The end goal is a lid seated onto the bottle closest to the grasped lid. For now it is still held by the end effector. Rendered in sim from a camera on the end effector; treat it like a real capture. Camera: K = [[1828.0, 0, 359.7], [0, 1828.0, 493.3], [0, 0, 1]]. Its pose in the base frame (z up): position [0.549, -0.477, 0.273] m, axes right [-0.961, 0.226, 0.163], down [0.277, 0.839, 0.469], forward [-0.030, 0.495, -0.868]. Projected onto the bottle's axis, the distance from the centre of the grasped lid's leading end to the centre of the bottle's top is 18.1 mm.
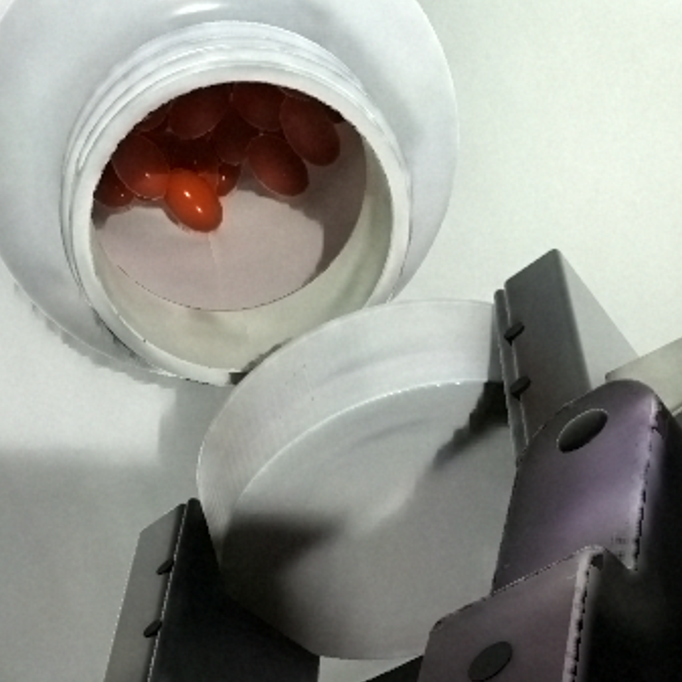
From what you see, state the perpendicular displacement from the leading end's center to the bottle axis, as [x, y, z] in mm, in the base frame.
[8.6, -19.3, 0.0]
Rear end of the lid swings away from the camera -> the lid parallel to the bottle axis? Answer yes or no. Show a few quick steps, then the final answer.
If it were straight, the lid would be seen about 29° from end-on
It's seen about 48° from end-on
Its rear end leans 48 - 29 = 19° away from the camera, so its leading end points towards the camera
Answer: No
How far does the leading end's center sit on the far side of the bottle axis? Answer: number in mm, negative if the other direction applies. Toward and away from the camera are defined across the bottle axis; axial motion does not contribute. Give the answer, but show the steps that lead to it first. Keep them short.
Leading end at [396, 449], bottle at [243, 232]
Gap along the axis ≈ 18.1 mm
Pushed straight on, it lands at [365, 373]
Its miss has a component of 174.7 px away from the camera
Scale that way ≈ 8.78 px/mm
Offset = 174.7 / 8.78 = 19.9 mm
Answer: 19.9
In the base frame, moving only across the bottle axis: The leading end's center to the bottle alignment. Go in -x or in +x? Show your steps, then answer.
Move right ≈ -7.1 mm, along [-1.00, -0.08, 0.00]
Move away from the camera ≈ -19.9 mm, along [-0.08, 1.00, 0.00]
x: -7.1 × -1.0 + -19.9 × -0.08 = 8.7 mm
Answer: +x
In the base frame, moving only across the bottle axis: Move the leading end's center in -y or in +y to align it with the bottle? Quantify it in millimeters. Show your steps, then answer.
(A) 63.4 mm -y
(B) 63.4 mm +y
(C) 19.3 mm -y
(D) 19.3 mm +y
Move right ≈ -7.1 mm, along [-1.00, -0.08, 0.00]
Move away from the camera ≈ -19.9 mm, along [-0.08, 1.00, 0.00]
y: -7.1 × -0.08 + -19.9 × 1.0 = -19.3 mm
Answer: C
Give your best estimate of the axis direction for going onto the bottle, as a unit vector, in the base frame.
[0.00, 0.00, -1.00]
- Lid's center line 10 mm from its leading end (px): [421, 523]
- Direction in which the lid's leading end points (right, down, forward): [-0.23, -0.72, 0.65]
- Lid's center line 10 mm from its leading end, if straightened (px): [415, 496]
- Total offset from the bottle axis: 21.1 mm
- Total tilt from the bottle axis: 20°
